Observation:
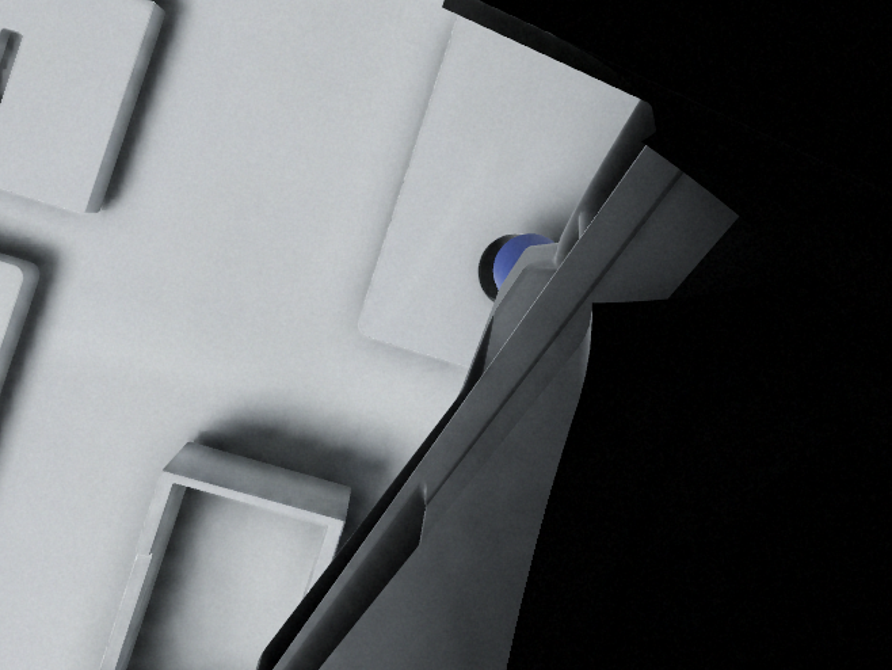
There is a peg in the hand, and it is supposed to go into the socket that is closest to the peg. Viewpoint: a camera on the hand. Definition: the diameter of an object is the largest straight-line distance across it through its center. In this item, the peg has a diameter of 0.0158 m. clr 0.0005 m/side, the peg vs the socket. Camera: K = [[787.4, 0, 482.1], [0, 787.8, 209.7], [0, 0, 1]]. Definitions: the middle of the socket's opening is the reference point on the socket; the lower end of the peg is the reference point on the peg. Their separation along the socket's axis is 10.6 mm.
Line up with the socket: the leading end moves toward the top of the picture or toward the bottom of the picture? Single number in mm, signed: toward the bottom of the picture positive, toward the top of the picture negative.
1
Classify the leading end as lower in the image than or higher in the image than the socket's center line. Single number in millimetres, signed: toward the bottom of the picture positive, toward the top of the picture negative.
-1
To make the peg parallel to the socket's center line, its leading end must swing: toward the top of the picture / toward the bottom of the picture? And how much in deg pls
Unclear from this view: somewhere between 9 deg up and 19 deg down. A closer look or another angle would help.
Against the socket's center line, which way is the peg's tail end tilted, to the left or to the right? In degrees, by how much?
Can't tell exactly from this view: probably between 12 deg left and 16 deg right. A closer look or another angle would help.
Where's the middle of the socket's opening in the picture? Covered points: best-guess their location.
(515, 271)
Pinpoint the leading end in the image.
(529, 269)
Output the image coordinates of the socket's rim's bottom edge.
(515, 308)
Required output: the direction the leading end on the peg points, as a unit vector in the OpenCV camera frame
[-0.11, -0.18, 0.98]
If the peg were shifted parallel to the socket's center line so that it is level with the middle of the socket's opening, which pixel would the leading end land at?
(521, 265)
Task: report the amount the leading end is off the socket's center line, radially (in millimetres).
2 mm
